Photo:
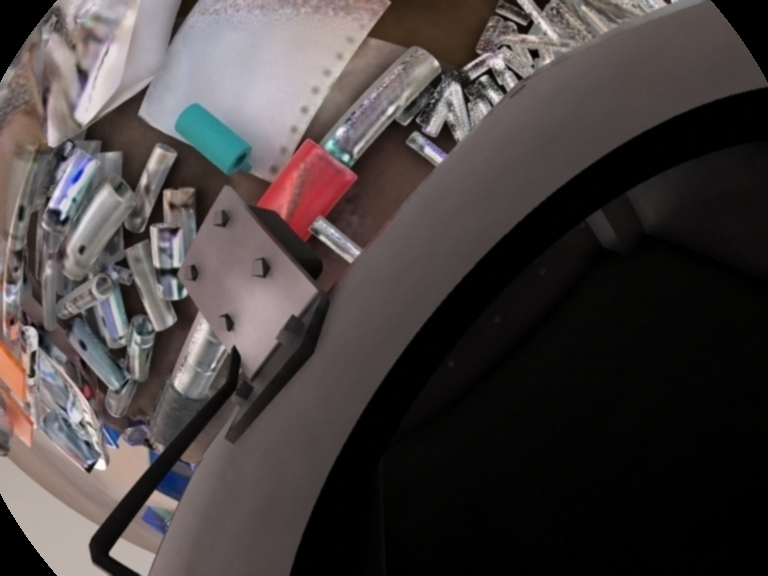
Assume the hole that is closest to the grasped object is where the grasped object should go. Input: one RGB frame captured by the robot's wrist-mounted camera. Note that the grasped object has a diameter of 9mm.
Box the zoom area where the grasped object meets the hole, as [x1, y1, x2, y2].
[200, 80, 420, 300]
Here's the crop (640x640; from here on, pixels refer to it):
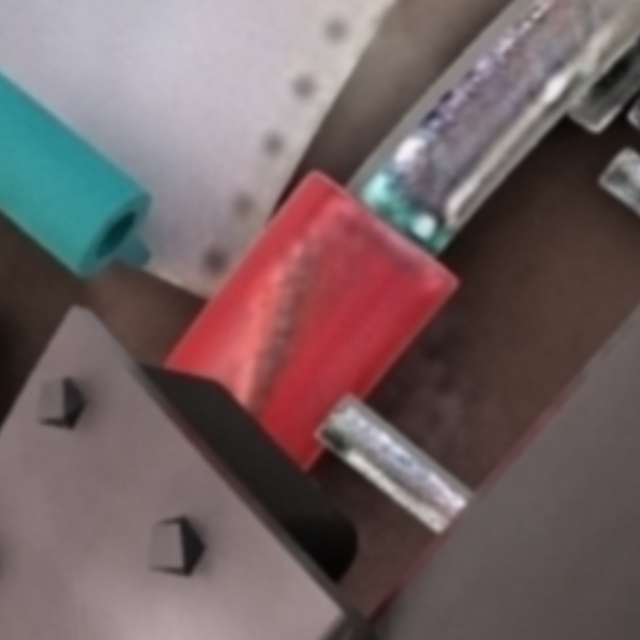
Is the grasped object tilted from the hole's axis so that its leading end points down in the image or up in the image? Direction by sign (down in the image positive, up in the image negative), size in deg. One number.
+1
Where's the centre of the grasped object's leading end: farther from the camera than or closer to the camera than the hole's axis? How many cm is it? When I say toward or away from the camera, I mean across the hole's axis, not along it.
closer, 0.2 cm
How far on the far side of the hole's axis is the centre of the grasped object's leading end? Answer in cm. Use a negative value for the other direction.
-0.2
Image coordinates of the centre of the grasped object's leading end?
(331, 413)
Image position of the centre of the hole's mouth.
(115, 235)
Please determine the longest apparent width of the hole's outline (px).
62 px
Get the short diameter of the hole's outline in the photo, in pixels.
17 px
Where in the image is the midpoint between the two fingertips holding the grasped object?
(509, 549)
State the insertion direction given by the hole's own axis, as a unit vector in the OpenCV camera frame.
[-0.73, -0.60, -0.33]
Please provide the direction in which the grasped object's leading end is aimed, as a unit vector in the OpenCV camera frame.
[-0.73, -0.58, -0.35]
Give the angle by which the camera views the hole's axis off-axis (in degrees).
73 degrees
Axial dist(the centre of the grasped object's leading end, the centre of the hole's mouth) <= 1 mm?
no
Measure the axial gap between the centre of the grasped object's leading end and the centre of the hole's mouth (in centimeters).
4.8 cm
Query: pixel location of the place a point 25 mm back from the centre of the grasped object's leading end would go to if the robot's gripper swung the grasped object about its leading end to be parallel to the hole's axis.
(445, 509)
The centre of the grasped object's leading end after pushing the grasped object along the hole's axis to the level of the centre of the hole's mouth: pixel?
(113, 232)
